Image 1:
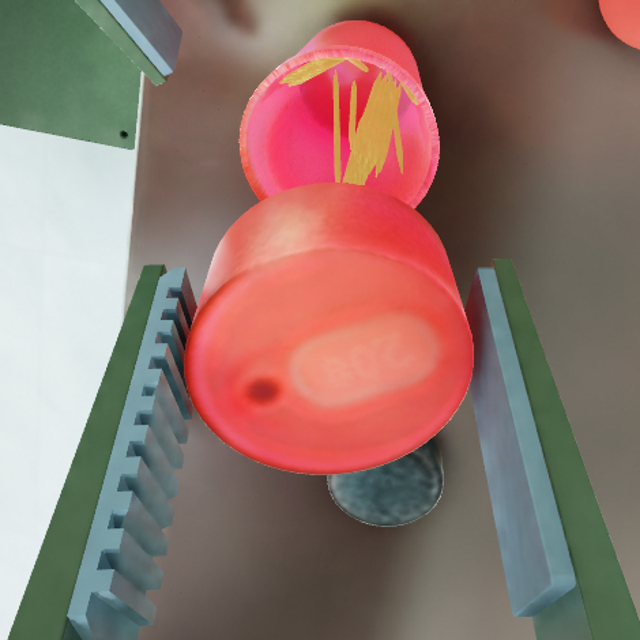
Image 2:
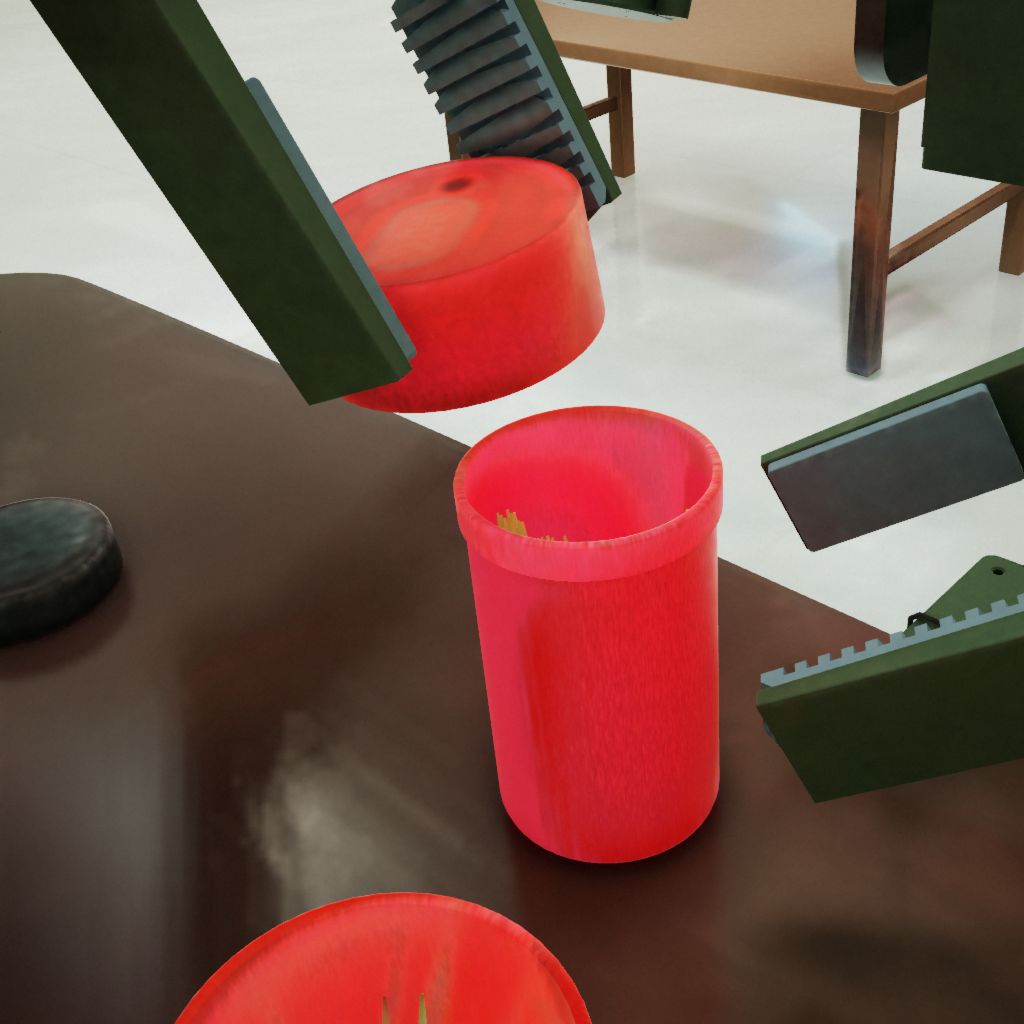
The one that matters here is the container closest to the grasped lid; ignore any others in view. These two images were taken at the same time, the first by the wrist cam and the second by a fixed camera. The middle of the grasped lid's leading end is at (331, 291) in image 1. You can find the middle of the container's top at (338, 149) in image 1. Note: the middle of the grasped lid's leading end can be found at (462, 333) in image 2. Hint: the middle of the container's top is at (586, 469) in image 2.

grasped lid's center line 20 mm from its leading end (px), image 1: (331, 362)
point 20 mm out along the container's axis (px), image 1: (329, 182)
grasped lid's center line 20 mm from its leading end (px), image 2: (435, 229)
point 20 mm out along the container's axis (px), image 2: (579, 368)
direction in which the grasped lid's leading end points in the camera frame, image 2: [0.20, 0.79, 0.58]
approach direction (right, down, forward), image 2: [0.09, 0.83, 0.55]
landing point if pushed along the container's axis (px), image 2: (476, 440)
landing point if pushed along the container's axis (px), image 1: (340, 241)
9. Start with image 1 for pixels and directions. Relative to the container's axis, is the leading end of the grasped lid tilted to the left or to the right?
left
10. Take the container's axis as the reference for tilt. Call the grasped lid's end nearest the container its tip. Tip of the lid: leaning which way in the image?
Left
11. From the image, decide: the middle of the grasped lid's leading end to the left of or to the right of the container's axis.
right
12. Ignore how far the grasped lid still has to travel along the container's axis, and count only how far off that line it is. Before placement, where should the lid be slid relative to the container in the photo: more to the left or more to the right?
It should be slid more to the left.
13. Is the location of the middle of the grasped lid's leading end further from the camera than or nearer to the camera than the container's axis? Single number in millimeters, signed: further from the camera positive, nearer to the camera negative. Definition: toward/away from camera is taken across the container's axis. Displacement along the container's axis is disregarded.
23.5
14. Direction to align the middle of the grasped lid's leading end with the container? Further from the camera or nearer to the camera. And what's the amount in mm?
nearer, 23.5 mm
